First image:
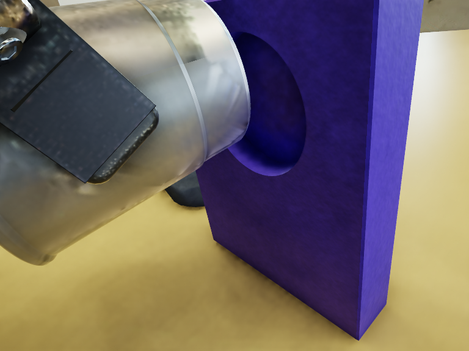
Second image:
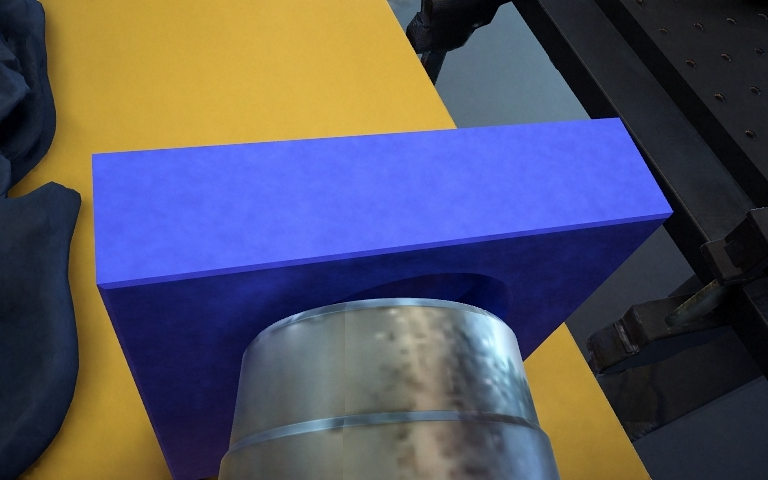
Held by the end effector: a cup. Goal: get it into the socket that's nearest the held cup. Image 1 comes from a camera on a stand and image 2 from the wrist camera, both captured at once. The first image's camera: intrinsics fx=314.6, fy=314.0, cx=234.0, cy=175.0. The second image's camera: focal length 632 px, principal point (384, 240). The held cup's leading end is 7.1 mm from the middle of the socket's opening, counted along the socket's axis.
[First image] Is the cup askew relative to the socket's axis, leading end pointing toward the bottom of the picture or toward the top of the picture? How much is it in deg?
Up, 0.6°

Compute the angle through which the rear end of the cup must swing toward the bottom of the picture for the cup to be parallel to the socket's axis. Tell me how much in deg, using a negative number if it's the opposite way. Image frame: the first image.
-0.6

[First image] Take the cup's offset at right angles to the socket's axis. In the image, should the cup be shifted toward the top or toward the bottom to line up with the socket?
Toward the bottom

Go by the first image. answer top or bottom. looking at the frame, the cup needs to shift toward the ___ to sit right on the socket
bottom

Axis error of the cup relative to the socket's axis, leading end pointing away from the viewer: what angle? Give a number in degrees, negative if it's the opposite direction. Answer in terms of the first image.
-11.0

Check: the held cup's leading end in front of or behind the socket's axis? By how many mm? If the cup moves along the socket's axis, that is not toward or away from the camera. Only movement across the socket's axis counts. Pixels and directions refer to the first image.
Behind, 2.7 mm

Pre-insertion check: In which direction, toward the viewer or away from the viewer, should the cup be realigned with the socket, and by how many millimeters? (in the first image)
Toward the viewer, 2.7 mm
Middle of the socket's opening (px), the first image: (248, 110)
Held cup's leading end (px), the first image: (212, 74)
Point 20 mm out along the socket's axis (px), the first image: (205, 131)
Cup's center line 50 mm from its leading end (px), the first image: (66, 131)
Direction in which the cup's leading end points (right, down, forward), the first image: [0.83, -0.45, 0.34]
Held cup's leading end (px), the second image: (379, 347)
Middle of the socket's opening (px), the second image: (394, 336)
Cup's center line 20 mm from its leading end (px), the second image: (386, 463)
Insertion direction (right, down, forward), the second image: [-0.25, -0.84, 0.48]
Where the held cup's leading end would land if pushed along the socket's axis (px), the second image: (370, 312)
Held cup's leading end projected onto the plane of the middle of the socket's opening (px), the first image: (227, 68)

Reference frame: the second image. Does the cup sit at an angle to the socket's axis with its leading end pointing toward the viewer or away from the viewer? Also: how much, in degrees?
Toward, 1.1°

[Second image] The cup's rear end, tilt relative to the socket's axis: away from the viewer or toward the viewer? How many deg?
Away, 1.1°

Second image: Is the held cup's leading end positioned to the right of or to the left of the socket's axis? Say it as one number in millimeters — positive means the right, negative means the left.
-3.4
